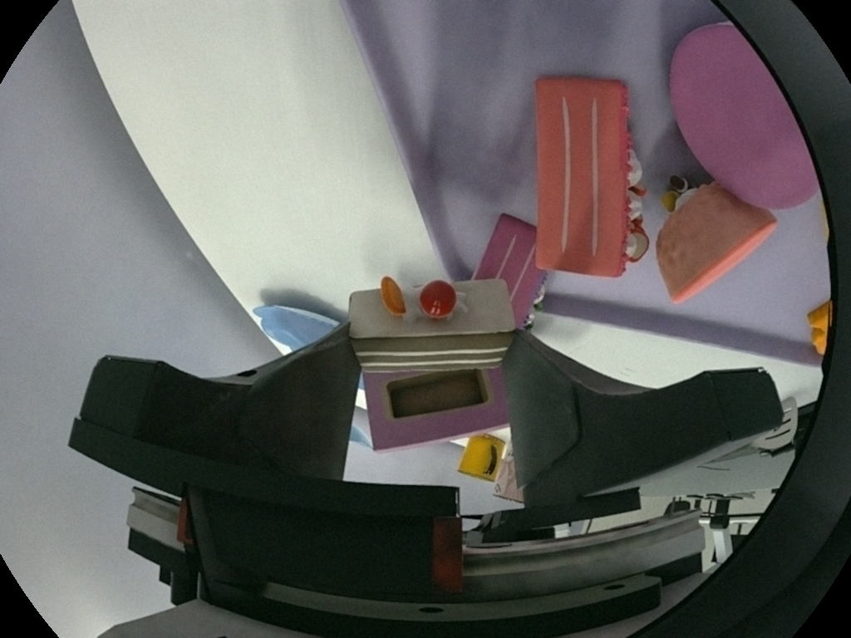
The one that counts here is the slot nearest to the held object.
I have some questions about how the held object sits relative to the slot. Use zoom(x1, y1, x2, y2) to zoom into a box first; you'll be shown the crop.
zoom(330, 220, 560, 450)
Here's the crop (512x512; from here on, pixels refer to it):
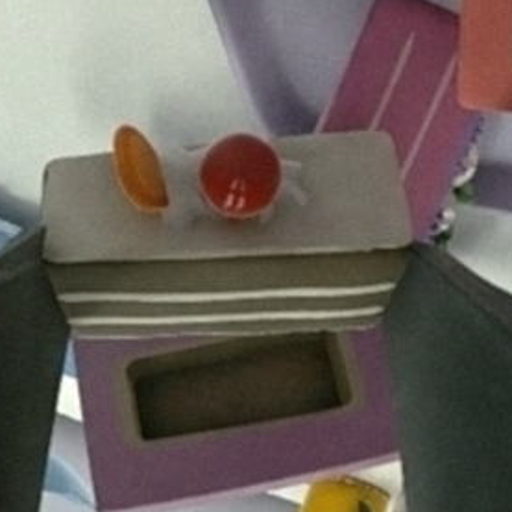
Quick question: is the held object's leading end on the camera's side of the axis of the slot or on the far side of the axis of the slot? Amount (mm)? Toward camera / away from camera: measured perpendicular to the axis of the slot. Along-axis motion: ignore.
far side, 1.8 mm
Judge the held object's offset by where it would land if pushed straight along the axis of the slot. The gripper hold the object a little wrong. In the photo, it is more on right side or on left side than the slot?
Left side
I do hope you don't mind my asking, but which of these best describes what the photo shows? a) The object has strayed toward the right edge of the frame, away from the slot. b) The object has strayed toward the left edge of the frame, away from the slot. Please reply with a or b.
b
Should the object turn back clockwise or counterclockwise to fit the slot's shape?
counterclockwise
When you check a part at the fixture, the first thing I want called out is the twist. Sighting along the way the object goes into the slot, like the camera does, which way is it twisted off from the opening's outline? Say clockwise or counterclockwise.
clockwise
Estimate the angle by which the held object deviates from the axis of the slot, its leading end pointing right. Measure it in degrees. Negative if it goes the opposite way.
-1
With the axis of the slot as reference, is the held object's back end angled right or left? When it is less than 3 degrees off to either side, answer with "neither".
neither
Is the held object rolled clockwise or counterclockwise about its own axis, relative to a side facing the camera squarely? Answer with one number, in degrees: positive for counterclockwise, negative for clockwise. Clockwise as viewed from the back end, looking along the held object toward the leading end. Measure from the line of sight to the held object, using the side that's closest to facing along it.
+6
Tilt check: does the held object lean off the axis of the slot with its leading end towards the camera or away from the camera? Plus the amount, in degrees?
towards, 3 degrees
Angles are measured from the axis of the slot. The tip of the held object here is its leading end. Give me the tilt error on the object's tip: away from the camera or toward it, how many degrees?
Toward the camera, 3°
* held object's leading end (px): x=220, y=282
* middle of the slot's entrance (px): x=238, y=382
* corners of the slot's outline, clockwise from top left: x=123, y=358, x=331, y=317, x=355, y=403, x=138, y=447
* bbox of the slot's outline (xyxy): [123, 317, 355, 447]
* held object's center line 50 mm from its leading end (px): x=226, y=142
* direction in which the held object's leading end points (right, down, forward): [-0.01, 0.51, 0.86]
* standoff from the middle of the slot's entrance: 75.4 mm
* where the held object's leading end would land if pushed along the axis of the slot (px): x=222, y=376
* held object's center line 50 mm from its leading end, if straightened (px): x=217, y=157
